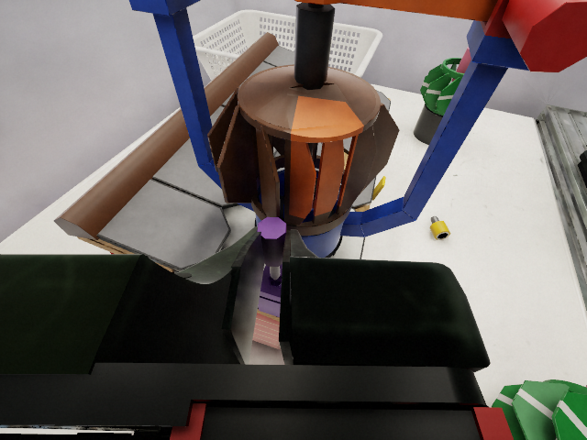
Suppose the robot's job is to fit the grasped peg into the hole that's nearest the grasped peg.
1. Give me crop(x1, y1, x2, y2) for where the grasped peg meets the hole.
crop(230, 230, 330, 330)
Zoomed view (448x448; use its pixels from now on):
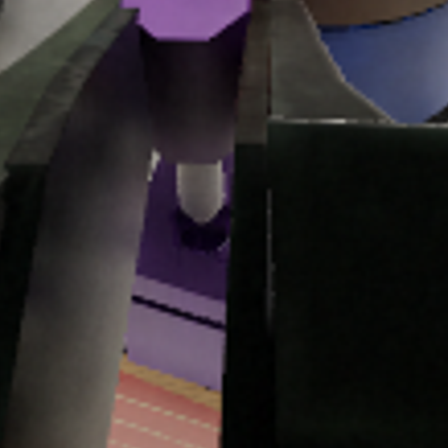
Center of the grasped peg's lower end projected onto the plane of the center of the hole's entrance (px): (203, 224)
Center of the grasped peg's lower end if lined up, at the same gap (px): (203, 213)
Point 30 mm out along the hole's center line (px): (200, 111)
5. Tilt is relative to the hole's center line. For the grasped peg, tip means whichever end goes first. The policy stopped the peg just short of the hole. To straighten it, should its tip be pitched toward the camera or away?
Its tip should be pitched away from the camera.
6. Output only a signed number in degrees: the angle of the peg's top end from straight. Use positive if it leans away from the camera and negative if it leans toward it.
2
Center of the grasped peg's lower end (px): (202, 213)
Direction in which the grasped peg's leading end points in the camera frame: [-0.01, 0.66, 0.75]
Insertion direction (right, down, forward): [-0.03, 0.63, 0.78]
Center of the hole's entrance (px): (204, 224)
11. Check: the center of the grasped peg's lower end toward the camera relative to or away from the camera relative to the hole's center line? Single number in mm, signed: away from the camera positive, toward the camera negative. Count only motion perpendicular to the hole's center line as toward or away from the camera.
0.0
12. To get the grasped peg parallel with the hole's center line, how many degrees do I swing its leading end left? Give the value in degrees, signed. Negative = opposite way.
1
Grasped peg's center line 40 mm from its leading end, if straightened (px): (196, 49)
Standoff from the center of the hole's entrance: 3.3 mm
